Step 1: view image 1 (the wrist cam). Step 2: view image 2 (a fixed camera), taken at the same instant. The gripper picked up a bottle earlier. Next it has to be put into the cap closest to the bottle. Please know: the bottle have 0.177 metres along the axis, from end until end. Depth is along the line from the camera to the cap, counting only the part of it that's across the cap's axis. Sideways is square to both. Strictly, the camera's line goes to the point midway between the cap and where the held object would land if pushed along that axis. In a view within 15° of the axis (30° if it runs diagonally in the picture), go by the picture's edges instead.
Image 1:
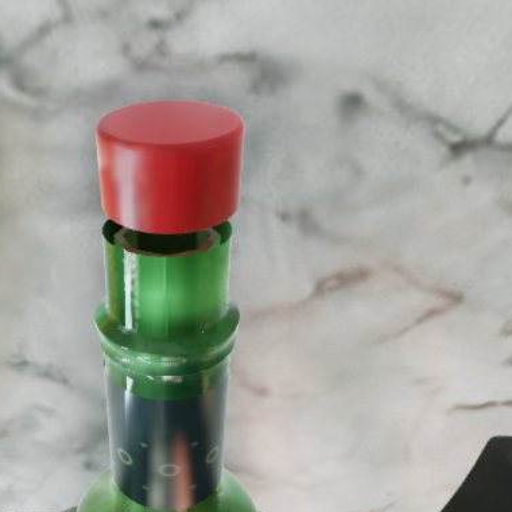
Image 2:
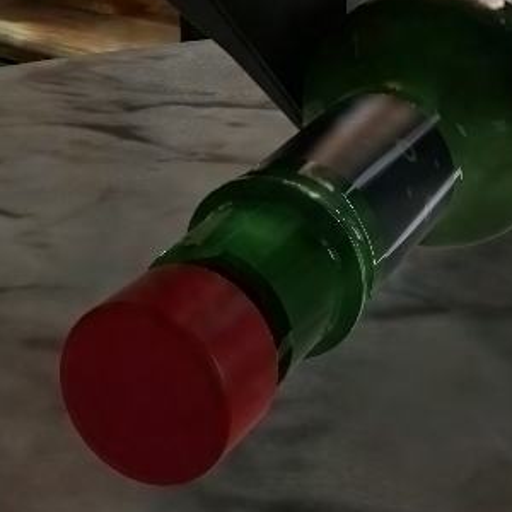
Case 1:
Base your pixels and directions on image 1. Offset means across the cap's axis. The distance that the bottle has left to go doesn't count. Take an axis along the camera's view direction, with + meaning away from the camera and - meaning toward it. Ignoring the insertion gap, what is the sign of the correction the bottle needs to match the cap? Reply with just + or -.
+

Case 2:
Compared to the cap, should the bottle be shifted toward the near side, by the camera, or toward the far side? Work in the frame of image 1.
Toward the far side, 2.1 mm.

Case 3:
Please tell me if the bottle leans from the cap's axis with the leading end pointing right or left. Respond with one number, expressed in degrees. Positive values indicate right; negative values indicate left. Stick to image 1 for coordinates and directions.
1

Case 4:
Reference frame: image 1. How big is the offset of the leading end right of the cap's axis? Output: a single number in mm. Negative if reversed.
-0.6

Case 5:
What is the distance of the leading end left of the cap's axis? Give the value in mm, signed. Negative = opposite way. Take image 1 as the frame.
0.6

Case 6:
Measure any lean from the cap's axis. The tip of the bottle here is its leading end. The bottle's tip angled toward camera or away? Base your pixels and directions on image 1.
away

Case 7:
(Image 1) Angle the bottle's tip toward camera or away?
toward

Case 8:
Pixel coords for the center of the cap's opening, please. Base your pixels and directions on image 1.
x=170, y=201

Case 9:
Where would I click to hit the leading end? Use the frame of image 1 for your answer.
x=166, y=227

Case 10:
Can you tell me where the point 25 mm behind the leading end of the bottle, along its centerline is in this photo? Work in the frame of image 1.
x=167, y=345

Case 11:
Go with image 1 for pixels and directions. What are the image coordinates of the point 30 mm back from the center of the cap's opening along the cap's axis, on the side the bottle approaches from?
x=171, y=337

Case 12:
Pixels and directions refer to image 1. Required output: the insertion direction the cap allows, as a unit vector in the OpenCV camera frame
[-0.04, -0.81, -0.58]

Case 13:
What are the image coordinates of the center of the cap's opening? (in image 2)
x=194, y=351

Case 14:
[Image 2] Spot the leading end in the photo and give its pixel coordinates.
x=213, y=325

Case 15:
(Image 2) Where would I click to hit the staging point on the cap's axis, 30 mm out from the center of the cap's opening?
x=290, y=269

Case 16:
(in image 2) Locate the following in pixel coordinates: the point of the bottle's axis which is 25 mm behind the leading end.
x=294, y=247

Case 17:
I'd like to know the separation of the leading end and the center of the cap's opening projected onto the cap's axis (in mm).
3.9

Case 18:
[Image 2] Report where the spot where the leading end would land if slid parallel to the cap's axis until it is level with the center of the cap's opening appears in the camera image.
x=198, y=337

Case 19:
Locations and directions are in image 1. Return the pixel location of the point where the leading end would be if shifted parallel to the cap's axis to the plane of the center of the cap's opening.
x=166, y=206
